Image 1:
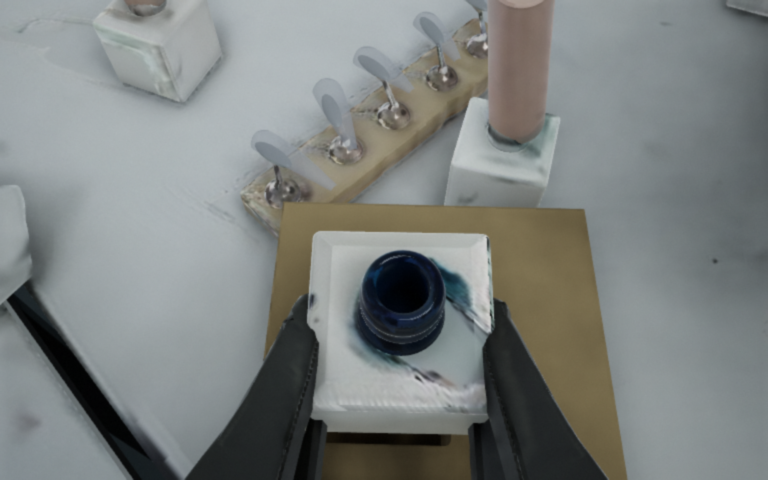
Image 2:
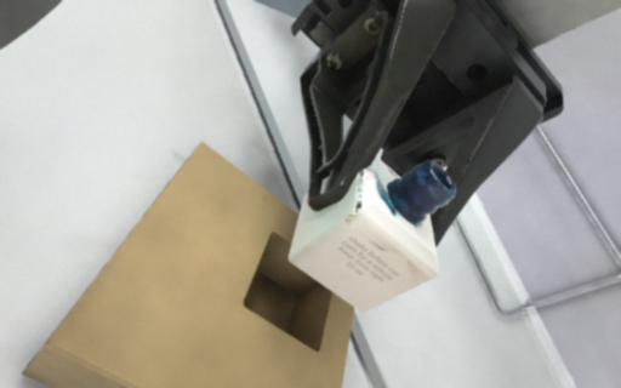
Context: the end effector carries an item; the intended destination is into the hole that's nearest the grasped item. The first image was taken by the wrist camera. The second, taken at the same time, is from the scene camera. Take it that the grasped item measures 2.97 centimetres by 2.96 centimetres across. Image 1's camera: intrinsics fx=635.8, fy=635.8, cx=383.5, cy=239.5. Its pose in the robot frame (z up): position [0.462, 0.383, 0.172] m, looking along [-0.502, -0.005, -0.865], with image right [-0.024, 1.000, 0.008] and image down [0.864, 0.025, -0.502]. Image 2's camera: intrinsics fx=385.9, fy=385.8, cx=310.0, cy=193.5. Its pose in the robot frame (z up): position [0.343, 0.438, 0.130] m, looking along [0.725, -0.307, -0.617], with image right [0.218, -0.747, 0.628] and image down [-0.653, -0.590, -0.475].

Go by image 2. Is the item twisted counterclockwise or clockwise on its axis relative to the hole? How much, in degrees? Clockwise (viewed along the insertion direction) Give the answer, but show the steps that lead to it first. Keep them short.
Across its leading end, its midline runs from [294, 225] to [365, 277]
Matched to the hole, that would run from [294, 224] to [365, 277]
So it's rolled about 0°
Final answer: 0°
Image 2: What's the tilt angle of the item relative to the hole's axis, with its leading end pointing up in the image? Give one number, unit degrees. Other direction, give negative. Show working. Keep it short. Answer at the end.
Leading end at [331, 252]
30 mm back along its center line: [407, 200]
If it were straight, that would be at [407, 208]
The difference has a component of 6.9 px up in the image
At about 3.83 px/mm, that's 6.9 / 3.83 = 1.8 mm
Its back end leans asin(1.8 / 30) = 3° that way, so its leading end points down in the image
Final answer: -3
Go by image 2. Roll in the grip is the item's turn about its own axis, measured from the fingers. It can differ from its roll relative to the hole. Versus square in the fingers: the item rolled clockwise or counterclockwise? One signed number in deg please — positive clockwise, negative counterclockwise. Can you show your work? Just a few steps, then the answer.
Across its leading end, its midline runs from [294, 225] to [365, 277]
Square in the fingers, that would run from [295, 224] to [365, 277]
So it's rolled about 0°
Final answer: 0
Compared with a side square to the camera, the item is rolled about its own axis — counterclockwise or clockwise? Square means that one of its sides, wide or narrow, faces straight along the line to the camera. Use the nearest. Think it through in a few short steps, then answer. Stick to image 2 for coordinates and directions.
Across its leading end, its midline runs from [294, 225] to [365, 277]
Square to the camera, that would run from [304, 212] to [359, 293]
So it's rolled about 32° counterclockwise
Final answer: counterclockwise
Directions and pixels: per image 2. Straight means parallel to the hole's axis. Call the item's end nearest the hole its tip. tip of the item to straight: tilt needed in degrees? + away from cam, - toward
+5°
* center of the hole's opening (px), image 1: [381, 374]
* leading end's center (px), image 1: [397, 356]
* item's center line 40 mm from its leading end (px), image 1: [402, 288]
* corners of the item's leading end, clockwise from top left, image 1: [326, 284], [470, 286], [475, 435], [317, 432]
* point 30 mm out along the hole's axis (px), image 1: [382, 324]
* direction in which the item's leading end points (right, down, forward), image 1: [0.00, 0.40, 0.91]
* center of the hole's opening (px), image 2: [294, 288]
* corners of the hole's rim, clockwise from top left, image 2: [272, 230], [335, 275], [319, 353], [241, 305]
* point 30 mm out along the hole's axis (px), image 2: [356, 255]
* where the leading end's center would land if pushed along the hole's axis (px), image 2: [289, 276]
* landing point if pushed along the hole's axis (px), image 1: [394, 388]
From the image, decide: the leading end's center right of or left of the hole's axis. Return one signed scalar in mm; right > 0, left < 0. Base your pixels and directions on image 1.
3.3
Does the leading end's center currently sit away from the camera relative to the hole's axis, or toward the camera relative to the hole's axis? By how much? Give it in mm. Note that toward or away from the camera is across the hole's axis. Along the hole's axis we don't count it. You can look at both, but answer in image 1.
toward, 3.1 mm
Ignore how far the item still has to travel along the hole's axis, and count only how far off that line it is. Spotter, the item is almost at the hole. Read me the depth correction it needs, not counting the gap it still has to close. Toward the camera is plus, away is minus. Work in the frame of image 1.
-3.1 mm
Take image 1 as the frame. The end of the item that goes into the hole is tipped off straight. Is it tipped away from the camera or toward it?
away
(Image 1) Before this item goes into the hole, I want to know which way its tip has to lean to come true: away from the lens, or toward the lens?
Toward the lens
